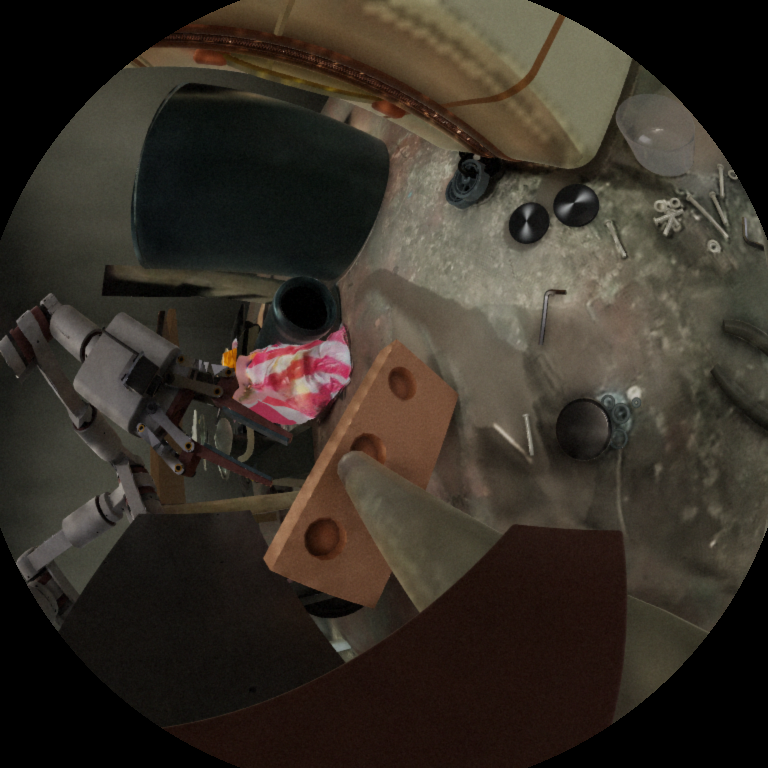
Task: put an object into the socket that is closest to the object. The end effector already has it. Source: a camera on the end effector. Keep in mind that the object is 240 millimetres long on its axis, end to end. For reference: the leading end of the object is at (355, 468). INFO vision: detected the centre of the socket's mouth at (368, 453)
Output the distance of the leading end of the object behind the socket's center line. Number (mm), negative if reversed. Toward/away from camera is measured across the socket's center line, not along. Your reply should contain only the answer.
-17.9
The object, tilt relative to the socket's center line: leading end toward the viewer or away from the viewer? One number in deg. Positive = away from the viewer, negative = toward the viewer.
+18.5
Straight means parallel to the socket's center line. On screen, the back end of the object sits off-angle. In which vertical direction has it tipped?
Down
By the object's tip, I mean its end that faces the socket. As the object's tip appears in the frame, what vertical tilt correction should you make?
Tip tilted down
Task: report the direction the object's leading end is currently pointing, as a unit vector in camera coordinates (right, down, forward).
[-0.27, 0.06, 0.96]
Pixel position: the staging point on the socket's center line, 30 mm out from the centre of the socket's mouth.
(389, 449)
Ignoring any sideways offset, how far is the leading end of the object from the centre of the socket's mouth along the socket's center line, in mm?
8.4 mm
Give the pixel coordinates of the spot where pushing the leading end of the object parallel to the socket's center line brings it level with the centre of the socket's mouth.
(350, 468)
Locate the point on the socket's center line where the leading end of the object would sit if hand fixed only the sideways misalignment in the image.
(374, 452)
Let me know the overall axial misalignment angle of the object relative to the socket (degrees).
22.4
